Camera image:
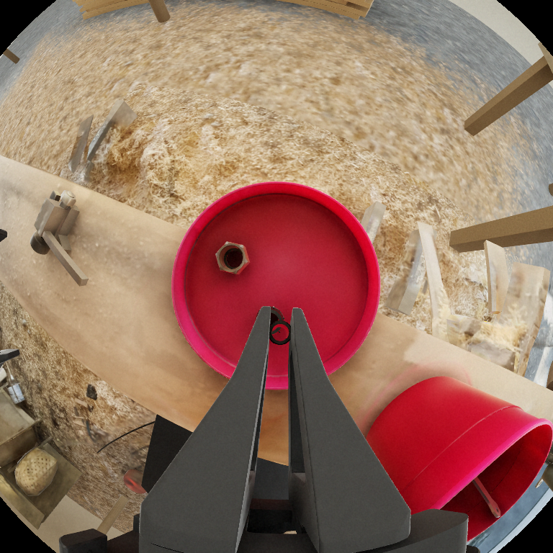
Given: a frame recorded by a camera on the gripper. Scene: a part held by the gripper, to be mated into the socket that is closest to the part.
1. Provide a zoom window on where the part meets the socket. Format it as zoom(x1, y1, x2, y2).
zoom(230, 280, 330, 380)
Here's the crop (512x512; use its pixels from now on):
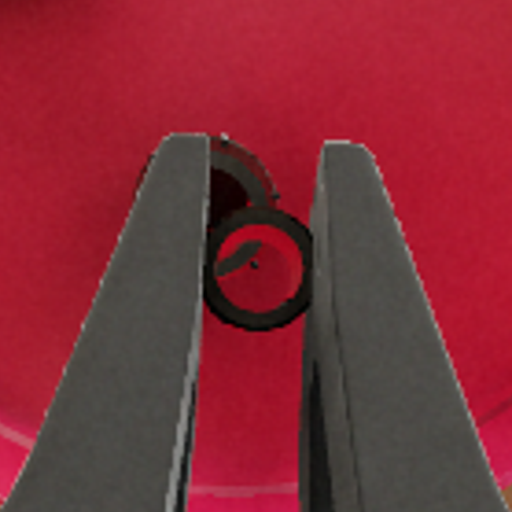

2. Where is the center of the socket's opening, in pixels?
(203, 215)

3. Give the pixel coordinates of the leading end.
(253, 277)

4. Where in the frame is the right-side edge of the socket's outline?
(253, 215)

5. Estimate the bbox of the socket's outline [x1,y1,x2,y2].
[153, 166, 252, 262]

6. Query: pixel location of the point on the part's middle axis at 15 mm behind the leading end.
(259, 268)

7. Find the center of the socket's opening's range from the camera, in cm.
12.9 cm

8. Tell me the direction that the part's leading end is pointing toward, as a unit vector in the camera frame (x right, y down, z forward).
[-0.02, 0.28, 0.96]

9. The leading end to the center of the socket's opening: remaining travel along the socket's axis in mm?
Hard to tell when looking along the axis: probably 13 to 27 mm. A look from the side would settle it.

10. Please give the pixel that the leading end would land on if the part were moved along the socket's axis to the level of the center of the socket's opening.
(252, 229)

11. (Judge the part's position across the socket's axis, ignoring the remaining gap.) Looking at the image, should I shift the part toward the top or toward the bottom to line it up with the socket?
Shift it toward the top of the image.

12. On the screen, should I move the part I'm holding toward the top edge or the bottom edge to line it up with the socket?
top

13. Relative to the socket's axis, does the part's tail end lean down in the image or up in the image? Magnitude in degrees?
up, 17°

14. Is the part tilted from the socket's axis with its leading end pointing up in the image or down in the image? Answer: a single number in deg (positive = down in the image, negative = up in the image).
17

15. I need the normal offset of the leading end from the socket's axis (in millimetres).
5.3 mm
